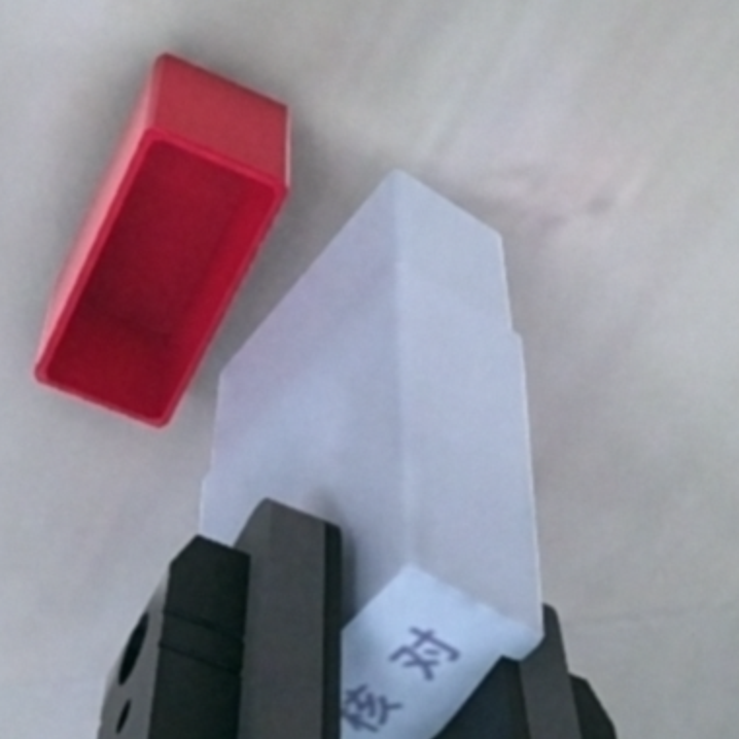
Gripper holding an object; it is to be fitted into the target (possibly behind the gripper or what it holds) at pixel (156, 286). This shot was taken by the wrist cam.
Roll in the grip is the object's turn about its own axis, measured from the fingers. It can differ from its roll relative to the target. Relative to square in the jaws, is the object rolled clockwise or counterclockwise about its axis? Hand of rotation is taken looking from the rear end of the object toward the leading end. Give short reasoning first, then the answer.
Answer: Across its leading end, its midline runs from (301, 276) to (408, 340)
Square in the fingers, that would run from (296, 284) to (414, 332)
So it's rolled about 10° clockwise
So: clockwise

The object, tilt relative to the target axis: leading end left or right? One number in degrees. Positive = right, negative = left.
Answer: 1

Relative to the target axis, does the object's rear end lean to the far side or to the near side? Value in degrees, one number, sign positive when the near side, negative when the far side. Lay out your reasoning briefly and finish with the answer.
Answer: Leading end at (355, 308)
50 mm back along its center line: (356, 617)
If it were straight, that would be at (370, 587)
The difference has a component of 31.6 px to the far side
At about 8.5 px/mm, that's 31.6 / 8.5 = 3.7 mm
Its rear end leans asin(3.7 / 50) = 4° that way, so its leading end points to the near side
So: -4

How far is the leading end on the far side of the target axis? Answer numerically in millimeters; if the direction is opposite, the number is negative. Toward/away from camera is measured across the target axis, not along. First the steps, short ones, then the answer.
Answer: Leading end at (355, 308), target at (156, 286)
Gap along the axis ≈ 6.7 mm
Pushed straight in, it lands at (354, 279)
Its miss has a component of 15.3 px to the near side
Scale that way ≈ 7.52 px/mm
Offset = 15.3 / 7.52 = 2.0 mm
So: -2.0

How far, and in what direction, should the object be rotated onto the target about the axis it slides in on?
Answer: 10 degrees counterclockwise

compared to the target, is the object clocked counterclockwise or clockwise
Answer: clockwise

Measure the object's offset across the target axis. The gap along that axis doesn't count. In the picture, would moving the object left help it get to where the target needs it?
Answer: Yes
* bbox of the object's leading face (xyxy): [216, 166, 504, 435]
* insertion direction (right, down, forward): [0.01, -0.58, 0.81]
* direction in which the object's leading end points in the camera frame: [0.03, -0.64, 0.77]
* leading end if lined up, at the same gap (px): (152, 315)
